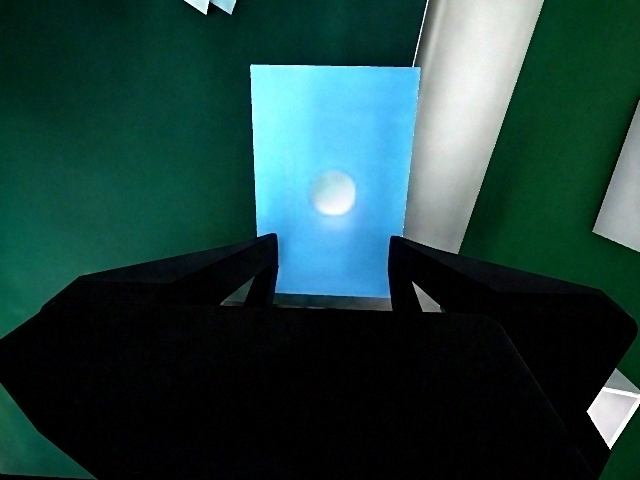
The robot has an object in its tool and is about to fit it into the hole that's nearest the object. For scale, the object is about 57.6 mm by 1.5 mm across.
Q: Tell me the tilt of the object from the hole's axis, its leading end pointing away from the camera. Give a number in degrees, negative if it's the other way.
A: -1

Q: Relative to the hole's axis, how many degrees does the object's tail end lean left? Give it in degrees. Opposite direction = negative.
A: -1

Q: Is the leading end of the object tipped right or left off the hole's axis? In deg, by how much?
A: left, 1°

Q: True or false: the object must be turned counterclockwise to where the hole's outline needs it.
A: False

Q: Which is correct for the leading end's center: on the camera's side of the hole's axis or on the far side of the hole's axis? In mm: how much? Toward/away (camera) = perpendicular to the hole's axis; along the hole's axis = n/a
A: camera's side, 5 mm

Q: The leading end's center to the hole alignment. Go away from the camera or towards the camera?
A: away

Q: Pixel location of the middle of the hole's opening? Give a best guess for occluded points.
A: (286, 307)

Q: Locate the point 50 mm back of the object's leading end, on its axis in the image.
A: (331, 174)

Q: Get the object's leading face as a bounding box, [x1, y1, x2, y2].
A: [259, 291, 395, 298]

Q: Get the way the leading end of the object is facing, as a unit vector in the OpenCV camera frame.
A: [-0.02, 0.95, 0.31]

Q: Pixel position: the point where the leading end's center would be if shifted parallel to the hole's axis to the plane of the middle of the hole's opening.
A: (326, 312)

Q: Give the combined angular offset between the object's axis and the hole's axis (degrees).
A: 2°
